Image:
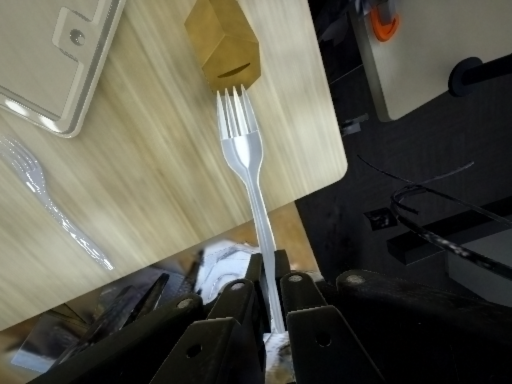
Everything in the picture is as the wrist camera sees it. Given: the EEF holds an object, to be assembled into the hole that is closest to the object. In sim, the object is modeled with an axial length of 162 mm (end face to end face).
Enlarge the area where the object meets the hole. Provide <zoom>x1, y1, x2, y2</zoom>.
<zoom>190, 30, 360, 200</zoom>
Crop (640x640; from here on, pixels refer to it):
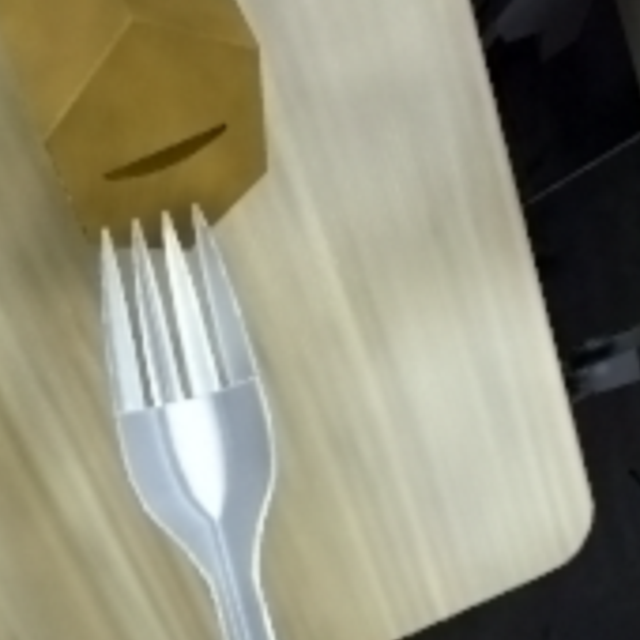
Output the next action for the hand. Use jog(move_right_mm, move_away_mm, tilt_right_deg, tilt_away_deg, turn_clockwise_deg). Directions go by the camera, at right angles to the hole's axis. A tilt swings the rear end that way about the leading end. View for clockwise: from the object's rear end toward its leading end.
jog(7.0, -4.0, 10, -6, 0)
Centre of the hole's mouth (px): [166, 157]
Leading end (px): [149, 214]
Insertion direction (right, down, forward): [-0.37, -0.91, 0.21]
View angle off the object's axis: 51°
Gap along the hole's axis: 4.5 mm
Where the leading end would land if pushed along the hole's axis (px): [140, 195]
